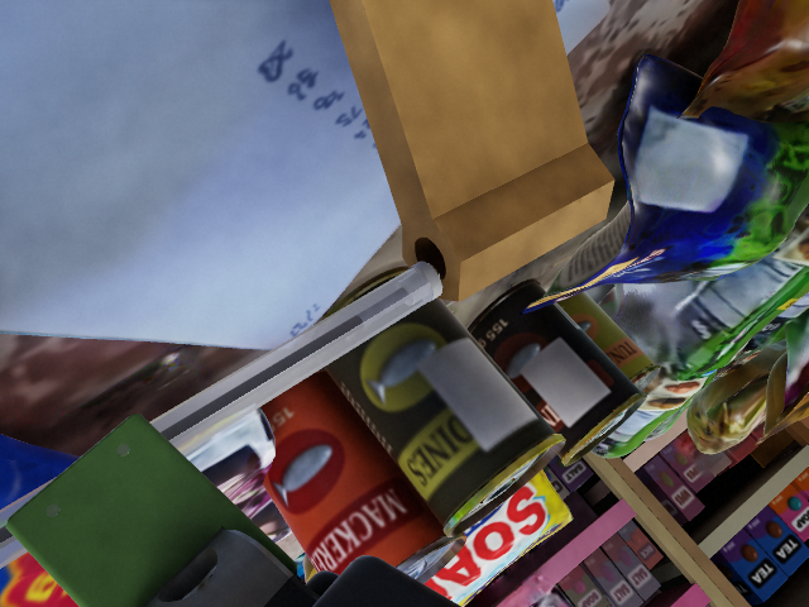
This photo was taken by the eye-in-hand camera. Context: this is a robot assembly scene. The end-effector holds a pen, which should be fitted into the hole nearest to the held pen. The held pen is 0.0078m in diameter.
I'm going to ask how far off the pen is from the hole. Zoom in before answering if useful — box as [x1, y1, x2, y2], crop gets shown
[330, 230, 520, 420]
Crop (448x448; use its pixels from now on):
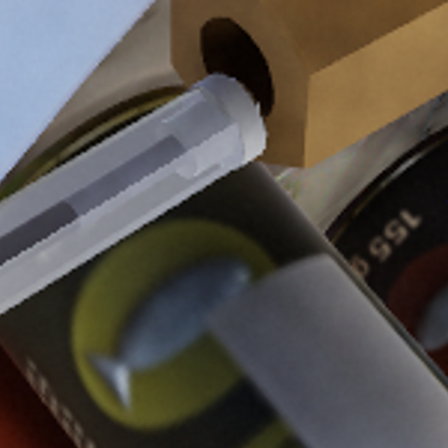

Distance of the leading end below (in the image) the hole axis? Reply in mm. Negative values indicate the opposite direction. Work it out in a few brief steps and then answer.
Leading end at (240, 111), hole at (236, 69)
Gap along the axis ≈ 0.6 mm
Pushed straight in, it lands at (246, 108)
Its miss has a component of 39.2 px toward the bottom of the picture
Scale that way ≈ 12.06 px/mm
Offset = 39.2 / 12.06 = 3.3 mm
Answer: 3.3

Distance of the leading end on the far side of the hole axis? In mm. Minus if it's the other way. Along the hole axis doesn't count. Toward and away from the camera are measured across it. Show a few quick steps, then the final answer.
Leading end at (240, 111), hole at (236, 69)
Gap along the axis ≈ 0.6 mm
Pushed straight in, it lands at (246, 108)
Its miss has a component of 9.6 px further from the camera
Scale that way ≈ 6.12 px/mm
Offset = 9.6 / 6.12 = 1.6 mm
Answer: 1.6

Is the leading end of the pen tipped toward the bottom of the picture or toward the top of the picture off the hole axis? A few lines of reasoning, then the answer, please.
Leading end at (240, 111)
20 mm back along its center line: (49, 227)
If it were straight, that would be at (45, 216)
The difference has a component of 11.8 px toward the bottom of the picture
At about 12.8 px/mm, that's 11.8 / 12.8 = 0.9 mm
Its tail end leans asin(0.9 / 20) = 3° that way, so its leading end points toward the top of the picture
Answer: up
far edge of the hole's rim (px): (211, 83)
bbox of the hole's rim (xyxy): [200, 16, 274, 120]
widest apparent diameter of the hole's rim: 114 px
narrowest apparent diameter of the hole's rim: 59 px
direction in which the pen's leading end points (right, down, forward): [0.76, -0.47, 0.44]
